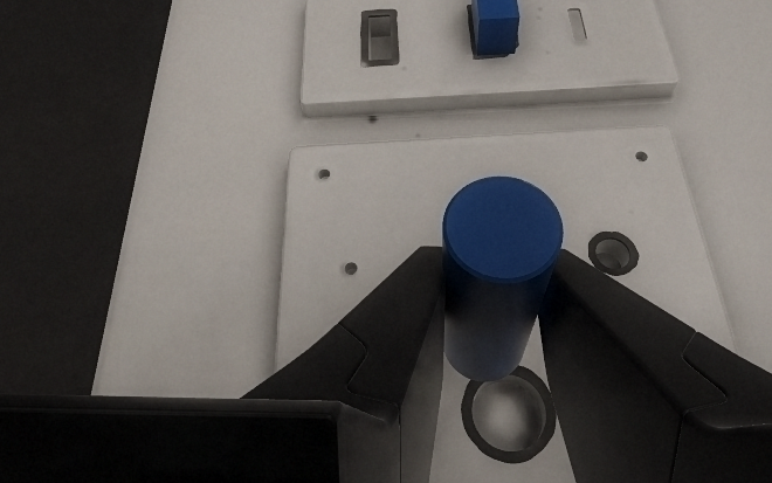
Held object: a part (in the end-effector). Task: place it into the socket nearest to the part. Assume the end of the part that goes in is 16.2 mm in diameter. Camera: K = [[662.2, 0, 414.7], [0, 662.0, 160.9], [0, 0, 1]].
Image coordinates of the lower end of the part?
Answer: (483, 340)

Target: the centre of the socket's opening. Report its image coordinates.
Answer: (508, 411)

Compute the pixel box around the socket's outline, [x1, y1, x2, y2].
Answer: [471, 373, 546, 451]

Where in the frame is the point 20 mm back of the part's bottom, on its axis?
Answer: (489, 304)

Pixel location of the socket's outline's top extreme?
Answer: (506, 373)

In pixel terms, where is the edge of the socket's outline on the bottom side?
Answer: (511, 451)

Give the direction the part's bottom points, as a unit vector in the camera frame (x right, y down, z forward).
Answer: [0.04, 0.54, 0.84]

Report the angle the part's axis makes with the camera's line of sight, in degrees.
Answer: 18

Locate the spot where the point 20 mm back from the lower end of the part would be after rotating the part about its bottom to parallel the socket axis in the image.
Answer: (489, 306)

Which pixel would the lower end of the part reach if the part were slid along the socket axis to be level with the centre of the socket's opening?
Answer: (476, 379)

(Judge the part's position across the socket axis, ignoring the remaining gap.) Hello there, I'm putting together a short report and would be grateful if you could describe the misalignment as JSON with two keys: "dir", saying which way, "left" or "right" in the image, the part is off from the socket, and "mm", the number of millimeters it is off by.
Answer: {"dir": "left", "mm": 7.0}

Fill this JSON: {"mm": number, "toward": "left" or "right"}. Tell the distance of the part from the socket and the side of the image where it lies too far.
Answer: {"mm": 7.0, "toward": "left"}

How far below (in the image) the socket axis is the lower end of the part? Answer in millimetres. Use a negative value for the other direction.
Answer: -7.2
